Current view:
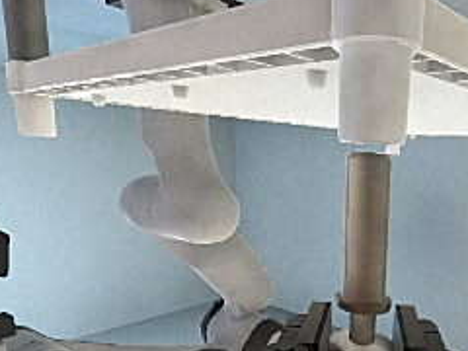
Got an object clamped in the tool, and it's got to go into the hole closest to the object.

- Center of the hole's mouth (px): (371, 143)
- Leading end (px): (369, 150)
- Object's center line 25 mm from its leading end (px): (363, 231)
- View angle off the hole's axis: 88°
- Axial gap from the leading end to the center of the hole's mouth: 2.2 mm
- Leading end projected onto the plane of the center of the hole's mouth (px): (369, 143)
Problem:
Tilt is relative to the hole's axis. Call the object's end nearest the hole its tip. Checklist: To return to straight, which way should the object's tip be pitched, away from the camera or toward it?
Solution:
The tip should be pitched 6° away from the camera.
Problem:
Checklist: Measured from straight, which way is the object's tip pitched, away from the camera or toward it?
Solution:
The tip is pitched 6° toward the camera.
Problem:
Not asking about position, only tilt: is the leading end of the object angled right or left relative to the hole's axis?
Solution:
Right
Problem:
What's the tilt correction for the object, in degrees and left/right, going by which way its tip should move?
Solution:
2° left
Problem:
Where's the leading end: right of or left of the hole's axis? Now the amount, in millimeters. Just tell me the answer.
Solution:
0.7 mm left
